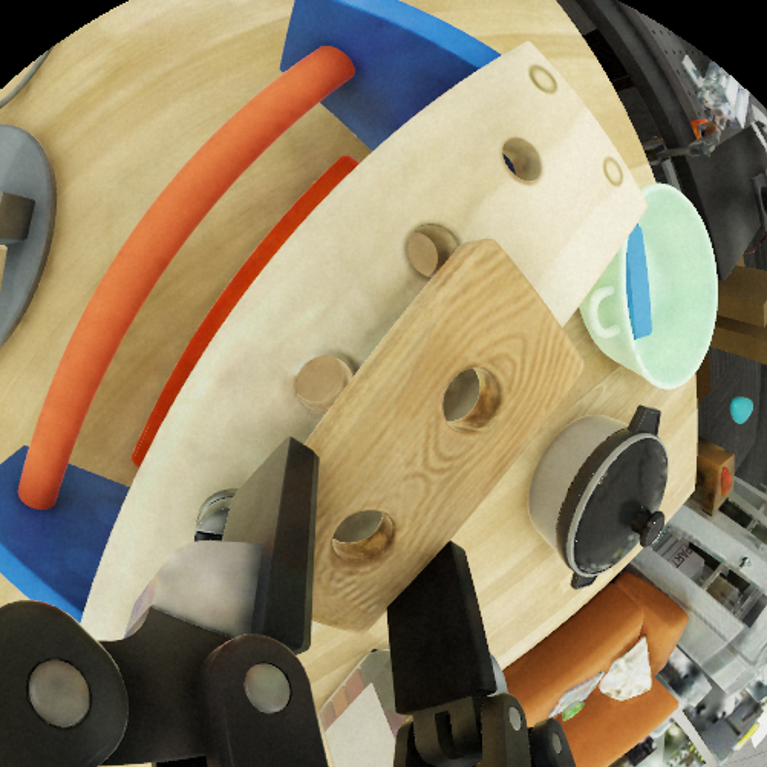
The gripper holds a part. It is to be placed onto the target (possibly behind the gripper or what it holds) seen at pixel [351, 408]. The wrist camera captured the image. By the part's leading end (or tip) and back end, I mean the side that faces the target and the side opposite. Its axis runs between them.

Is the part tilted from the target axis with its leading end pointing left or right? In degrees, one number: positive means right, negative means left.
-1
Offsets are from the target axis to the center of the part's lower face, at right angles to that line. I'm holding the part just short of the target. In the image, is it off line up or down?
down
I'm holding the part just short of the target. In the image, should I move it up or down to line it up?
up
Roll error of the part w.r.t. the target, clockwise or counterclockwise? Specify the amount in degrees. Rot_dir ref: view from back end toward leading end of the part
1° counterclockwise
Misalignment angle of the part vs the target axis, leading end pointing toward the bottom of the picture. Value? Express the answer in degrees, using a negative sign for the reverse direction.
-1
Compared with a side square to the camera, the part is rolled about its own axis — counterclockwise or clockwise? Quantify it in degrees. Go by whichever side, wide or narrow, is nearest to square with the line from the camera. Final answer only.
8° counterclockwise
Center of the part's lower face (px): (403, 452)
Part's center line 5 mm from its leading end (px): (412, 461)
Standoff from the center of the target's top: 11 mm
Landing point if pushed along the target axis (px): (387, 436)
